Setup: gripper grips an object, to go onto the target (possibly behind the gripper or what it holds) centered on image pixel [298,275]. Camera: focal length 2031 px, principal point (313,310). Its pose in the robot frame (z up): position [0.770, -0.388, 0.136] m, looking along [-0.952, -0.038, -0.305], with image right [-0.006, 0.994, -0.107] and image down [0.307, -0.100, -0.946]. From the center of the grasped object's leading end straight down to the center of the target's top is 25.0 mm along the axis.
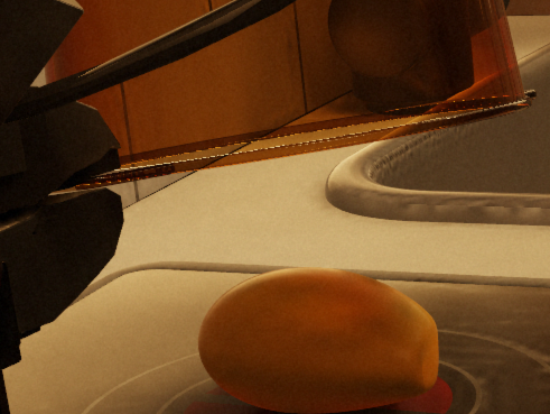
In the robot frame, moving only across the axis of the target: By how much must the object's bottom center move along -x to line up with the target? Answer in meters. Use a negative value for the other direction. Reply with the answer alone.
+0.0036

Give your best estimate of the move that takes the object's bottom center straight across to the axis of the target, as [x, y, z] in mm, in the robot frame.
[-3.6, -1.6, 0.0]

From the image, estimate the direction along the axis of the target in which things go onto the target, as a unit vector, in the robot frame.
[0.00, 0.00, -1.00]

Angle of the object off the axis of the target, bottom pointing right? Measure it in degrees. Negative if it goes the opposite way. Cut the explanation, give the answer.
+3

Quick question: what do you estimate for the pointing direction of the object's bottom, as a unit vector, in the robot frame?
[0.18, 0.06, -0.98]

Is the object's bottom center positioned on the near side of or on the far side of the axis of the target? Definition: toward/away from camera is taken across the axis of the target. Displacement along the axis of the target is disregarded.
Near side

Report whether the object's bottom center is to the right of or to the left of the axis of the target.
Right

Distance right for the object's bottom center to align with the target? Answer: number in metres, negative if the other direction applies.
-0.0015

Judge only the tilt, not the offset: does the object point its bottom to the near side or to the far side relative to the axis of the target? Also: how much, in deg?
11 degrees to the near side

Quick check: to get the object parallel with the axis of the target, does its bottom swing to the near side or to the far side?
Far side
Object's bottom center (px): (291,144)
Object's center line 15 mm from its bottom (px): (277,59)
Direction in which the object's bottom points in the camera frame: [0.16, 0.98, 0.12]
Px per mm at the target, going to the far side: 1.6
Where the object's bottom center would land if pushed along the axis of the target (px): (306,280)
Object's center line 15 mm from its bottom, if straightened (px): (281,59)
